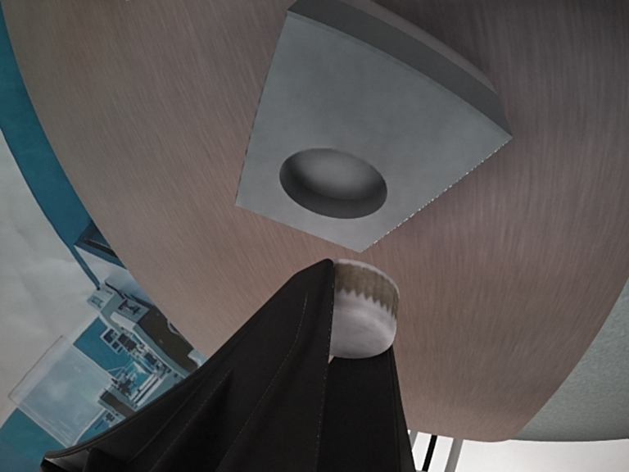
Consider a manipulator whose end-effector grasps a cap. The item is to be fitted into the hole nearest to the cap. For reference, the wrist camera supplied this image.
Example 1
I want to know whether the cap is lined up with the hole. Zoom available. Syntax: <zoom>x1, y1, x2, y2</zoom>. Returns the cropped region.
<zoom>180, 50, 520, 390</zoom>
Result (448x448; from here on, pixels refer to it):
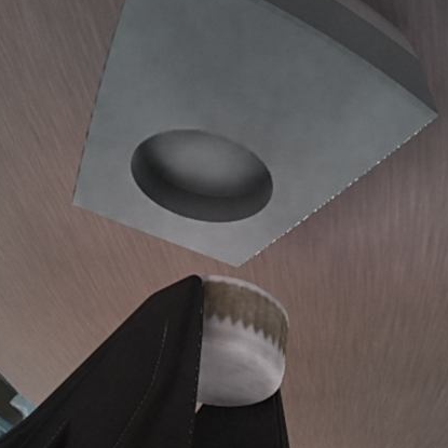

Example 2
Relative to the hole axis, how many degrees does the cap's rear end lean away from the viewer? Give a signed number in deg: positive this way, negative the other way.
-18

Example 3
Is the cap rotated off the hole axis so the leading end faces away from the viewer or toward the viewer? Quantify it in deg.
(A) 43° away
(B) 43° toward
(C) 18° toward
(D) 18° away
D

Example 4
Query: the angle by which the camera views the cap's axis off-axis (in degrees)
54°

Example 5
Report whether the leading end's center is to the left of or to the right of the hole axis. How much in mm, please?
right, 11.9 mm

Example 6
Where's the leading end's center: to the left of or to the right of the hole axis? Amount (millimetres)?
right, 11.9 mm

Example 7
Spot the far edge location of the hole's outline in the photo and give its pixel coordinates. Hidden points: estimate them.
(195, 220)

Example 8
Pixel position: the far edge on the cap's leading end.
(210, 352)

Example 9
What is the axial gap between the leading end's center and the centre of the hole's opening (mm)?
31.1 mm

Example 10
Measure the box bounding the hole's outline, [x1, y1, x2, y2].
[130, 129, 273, 222]

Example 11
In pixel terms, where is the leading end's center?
(221, 320)

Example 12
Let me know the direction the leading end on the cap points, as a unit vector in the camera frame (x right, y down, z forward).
[0.23, -0.67, 0.70]

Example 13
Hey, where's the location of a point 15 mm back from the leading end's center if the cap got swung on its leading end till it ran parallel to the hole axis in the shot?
(208, 384)

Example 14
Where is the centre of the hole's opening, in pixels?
(200, 182)

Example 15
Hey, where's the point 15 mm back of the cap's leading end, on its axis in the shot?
(209, 377)

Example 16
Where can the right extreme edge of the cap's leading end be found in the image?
(285, 334)

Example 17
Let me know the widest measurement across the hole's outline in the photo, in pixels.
145 px

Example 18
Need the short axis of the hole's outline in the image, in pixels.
89 px

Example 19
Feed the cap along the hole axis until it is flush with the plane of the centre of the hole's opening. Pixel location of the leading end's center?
(242, 208)

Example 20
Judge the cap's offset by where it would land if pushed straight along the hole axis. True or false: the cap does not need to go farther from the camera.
True
